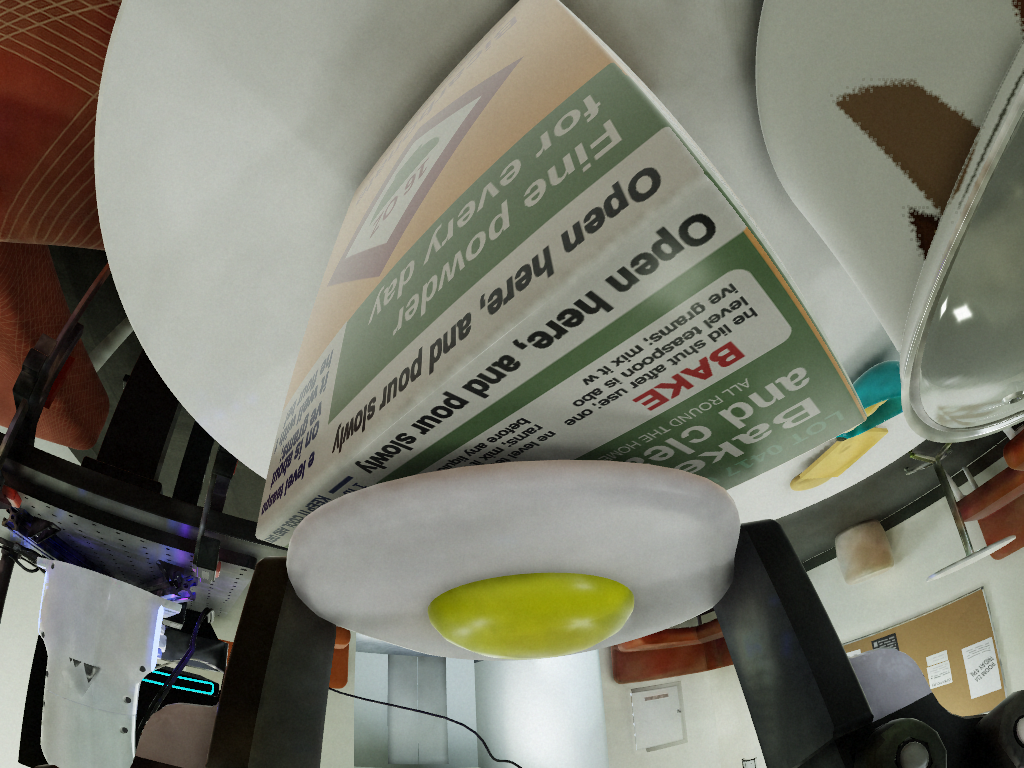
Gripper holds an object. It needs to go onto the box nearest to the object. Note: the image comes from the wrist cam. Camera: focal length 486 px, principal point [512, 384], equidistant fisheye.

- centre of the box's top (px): [517, 507]
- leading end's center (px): [528, 584]
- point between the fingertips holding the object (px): [519, 560]
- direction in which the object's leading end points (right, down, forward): [-0.05, -0.68, 0.73]
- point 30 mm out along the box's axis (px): [530, 726]
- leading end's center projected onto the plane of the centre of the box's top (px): [525, 538]
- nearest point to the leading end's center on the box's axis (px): [520, 561]
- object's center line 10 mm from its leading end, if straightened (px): [532, 645]
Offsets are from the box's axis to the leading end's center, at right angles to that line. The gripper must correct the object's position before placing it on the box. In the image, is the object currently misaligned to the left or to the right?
To the right
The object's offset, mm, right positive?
0.9 mm
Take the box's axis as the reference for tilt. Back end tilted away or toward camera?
toward
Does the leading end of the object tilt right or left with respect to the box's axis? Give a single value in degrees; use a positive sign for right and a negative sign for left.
-1
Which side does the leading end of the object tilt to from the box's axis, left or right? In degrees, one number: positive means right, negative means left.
-1
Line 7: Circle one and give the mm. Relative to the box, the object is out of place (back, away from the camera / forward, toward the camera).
Back, away from the camera, 13.4 mm
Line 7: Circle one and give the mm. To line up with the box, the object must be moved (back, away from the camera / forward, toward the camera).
Forward, toward the camera, 13.4 mm
